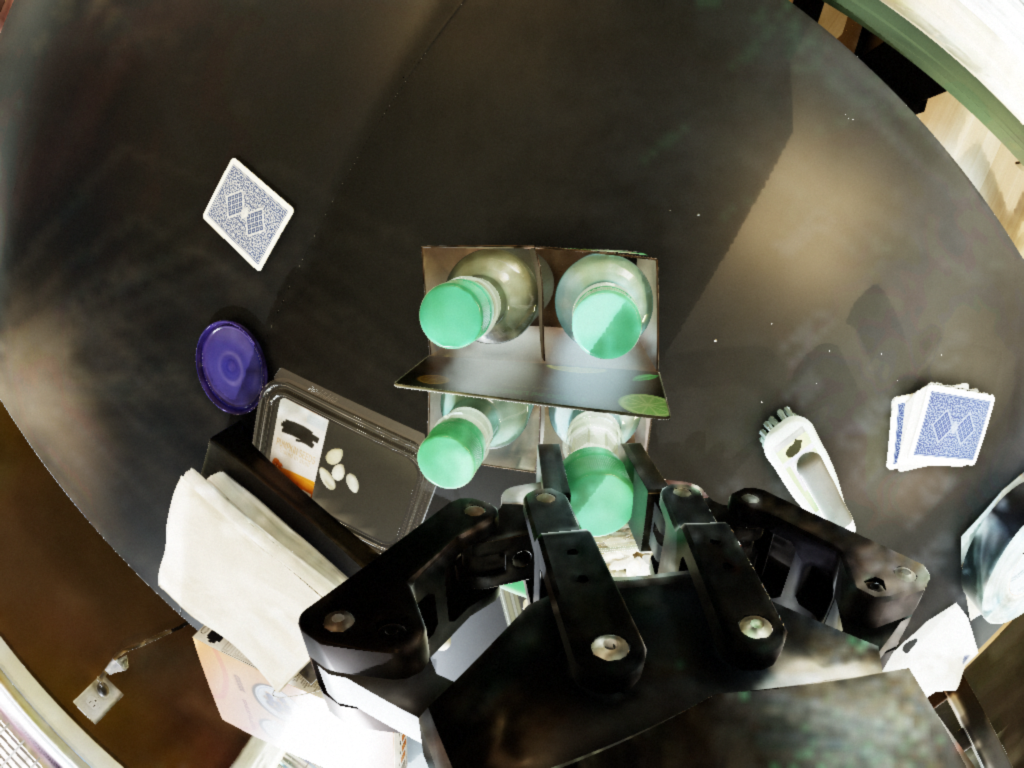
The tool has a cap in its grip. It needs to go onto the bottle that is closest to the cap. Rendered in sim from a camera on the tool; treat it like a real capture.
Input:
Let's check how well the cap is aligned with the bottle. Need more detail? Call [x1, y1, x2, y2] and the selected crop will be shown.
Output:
[510, 390, 660, 540]
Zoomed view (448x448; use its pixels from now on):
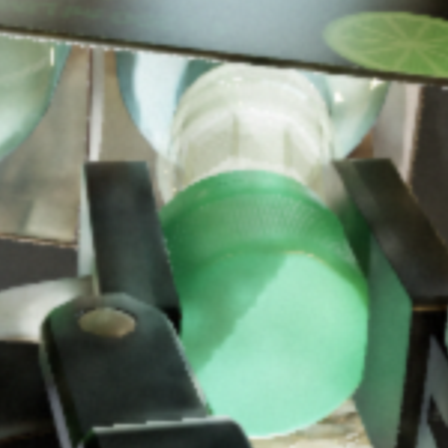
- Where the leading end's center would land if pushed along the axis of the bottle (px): (244, 204)
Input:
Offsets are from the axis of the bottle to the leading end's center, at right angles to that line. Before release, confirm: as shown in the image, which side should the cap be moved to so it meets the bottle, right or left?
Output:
Right
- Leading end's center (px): (241, 264)
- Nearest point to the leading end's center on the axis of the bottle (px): (245, 288)
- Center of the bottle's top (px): (248, 227)
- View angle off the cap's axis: 27 deg
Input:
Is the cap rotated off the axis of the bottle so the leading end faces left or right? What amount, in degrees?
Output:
9 deg left
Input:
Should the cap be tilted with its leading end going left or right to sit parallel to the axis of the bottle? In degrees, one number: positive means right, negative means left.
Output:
9
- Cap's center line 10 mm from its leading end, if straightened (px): (239, 305)
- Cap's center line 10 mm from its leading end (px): (253, 303)
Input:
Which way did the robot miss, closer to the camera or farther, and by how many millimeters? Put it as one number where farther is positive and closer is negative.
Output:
-3.2 mm
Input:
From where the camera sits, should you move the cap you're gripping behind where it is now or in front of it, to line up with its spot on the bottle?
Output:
Behind
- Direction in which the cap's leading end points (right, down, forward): [0.01, -0.26, 0.97]
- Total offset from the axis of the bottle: 3.3 mm
